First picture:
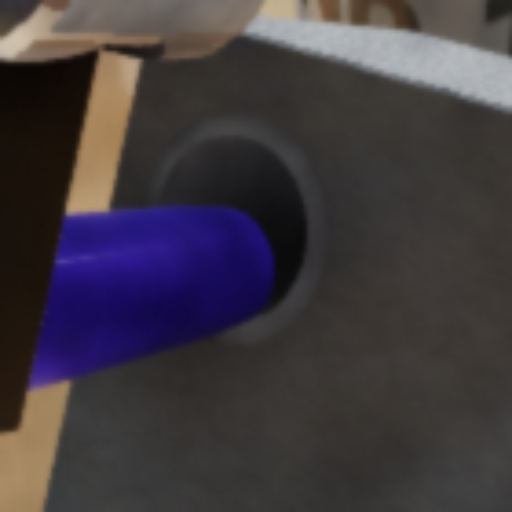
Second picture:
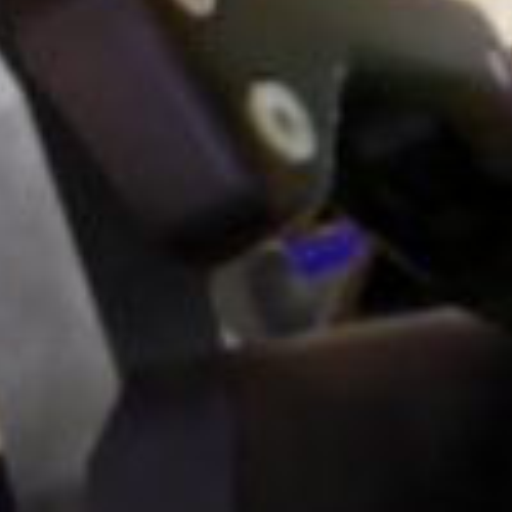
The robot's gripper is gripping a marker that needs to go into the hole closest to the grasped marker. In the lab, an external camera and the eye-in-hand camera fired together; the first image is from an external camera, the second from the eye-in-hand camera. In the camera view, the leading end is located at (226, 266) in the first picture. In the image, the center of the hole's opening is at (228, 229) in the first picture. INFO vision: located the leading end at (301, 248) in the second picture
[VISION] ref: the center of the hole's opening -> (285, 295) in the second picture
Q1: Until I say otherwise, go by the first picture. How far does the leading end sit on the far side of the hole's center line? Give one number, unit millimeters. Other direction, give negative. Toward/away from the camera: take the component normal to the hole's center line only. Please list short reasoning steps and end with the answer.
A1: The first picture: leading end at (226, 266), hole at (228, 229)
The second picture: leading end at (301, 248), hole at (285, 295)
Let g be the gap along the axis, d the offset away from the first picture's camera, and s the offset downward in the first picture
s ≈ 3.0 mm
In the first picture it looks 0.3 mm out along the axis: 0.6 g + 0.8 d - 0.01 s = 0.3
In the second picture it looks 5.1 mm out along the axis: 0.85 g + 0.41 d + 0.33 s = 5.1
Solving: g = 7.3 mm, d = -5.0 mm
Answer: -5.0
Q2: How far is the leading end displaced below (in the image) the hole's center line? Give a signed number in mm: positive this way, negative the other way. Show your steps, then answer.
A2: Leading end at (226, 266), hole at (228, 229)
Gap along the axis ≈ 7.1 mm
Pushed straight in, it lands at (279, 262)
Its miss has a component of 36.2 px toward the bottom of the picture
Scale that way ≈ 12.05 px/mm
Offset = 36.2 / 12.05 = 3.0 mm
Answer: +3.0
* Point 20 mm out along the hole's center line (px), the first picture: (68, 235)
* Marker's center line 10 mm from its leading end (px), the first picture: (142, 281)
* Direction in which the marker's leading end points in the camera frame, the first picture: [0.72, -0.08, 0.69]
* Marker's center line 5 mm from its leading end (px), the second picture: (327, 234)
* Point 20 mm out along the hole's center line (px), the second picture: (389, 246)
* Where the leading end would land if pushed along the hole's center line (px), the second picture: (265, 266)
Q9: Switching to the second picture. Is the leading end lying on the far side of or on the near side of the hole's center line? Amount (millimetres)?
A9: Near side, 1.8 mm
